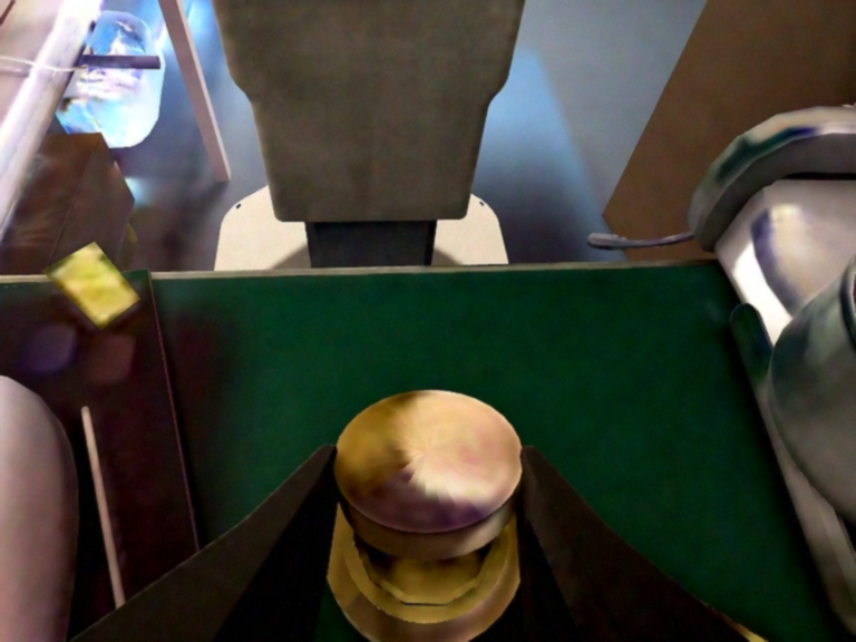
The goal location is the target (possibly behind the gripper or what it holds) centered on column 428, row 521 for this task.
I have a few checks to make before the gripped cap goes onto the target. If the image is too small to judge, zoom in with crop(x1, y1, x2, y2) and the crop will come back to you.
crop(190, 242, 590, 642)
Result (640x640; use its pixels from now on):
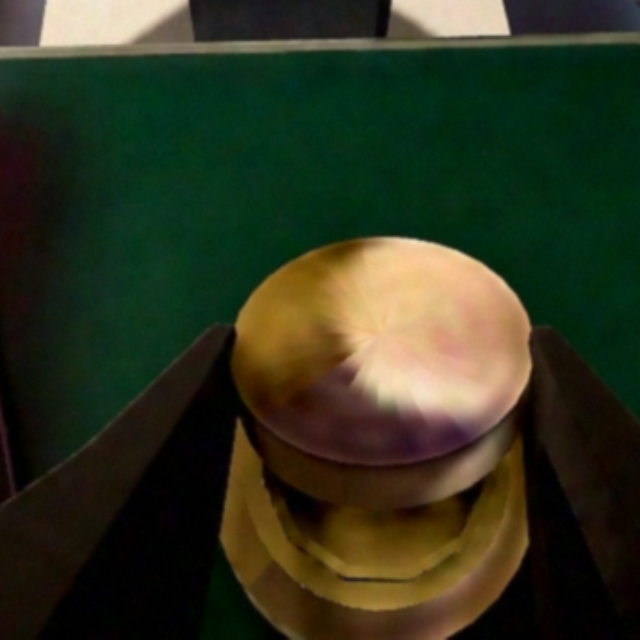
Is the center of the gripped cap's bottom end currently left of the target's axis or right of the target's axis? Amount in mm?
3 mm left
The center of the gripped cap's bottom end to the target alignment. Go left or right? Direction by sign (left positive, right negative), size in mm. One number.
-3
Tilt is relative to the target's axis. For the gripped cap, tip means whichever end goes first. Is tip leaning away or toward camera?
toward
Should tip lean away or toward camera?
away
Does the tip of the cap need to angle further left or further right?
Further left
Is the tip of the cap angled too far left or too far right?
Too far right
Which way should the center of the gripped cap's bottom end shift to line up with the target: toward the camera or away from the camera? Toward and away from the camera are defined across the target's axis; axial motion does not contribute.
Toward
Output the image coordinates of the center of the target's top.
(381, 447)
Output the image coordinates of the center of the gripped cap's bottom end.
(382, 377)
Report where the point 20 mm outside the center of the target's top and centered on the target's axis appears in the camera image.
(395, 408)
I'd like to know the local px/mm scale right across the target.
7.0
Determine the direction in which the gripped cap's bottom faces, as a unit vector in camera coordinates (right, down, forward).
[0.02, 0.85, 0.53]
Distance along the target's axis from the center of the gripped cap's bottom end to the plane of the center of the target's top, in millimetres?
Hard to tell from nearly end-on: probably 4 to 18 mm. A side view would settle it.
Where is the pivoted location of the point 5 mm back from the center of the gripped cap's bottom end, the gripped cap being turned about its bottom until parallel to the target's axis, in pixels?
(386, 365)
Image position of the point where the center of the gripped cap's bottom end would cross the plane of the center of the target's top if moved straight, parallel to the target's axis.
(377, 399)
